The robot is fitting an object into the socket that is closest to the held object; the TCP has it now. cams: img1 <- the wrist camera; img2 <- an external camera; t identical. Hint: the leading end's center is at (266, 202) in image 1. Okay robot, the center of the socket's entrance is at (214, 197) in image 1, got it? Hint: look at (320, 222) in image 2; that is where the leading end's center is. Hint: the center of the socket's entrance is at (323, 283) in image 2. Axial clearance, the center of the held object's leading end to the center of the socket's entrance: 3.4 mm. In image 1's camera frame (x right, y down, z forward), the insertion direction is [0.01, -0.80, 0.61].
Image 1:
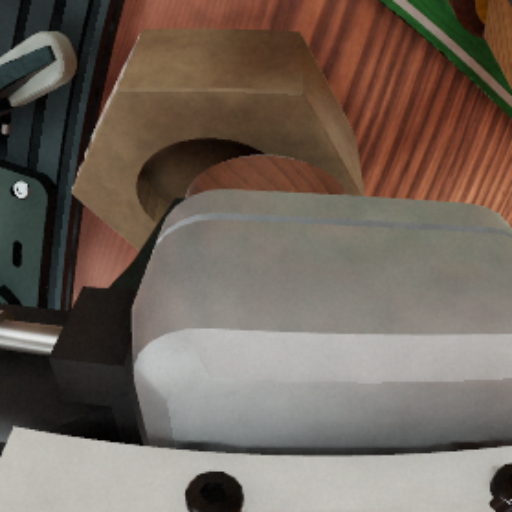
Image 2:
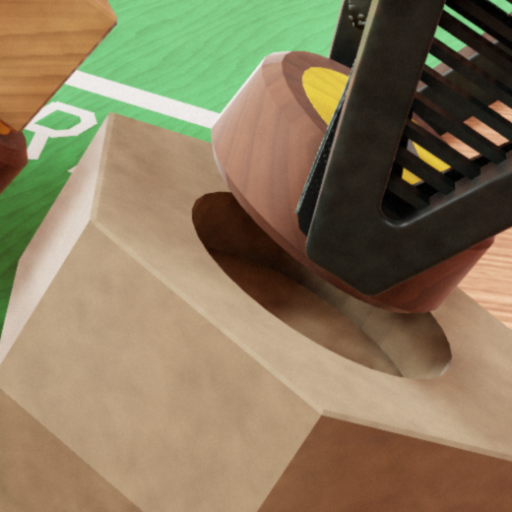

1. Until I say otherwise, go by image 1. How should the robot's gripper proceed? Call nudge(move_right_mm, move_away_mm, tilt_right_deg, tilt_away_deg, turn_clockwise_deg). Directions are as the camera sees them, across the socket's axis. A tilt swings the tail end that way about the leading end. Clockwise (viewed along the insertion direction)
nudge(-17.3, 3.5, 1, -6, 0)
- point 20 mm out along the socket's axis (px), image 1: (208, 246)
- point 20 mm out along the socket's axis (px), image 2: (383, 191)
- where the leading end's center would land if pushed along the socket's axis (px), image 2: (310, 237)
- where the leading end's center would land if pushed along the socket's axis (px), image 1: (267, 194)
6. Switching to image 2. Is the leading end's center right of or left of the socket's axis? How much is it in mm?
6.3 mm left
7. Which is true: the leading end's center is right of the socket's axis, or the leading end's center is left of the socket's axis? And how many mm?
6.3 mm left
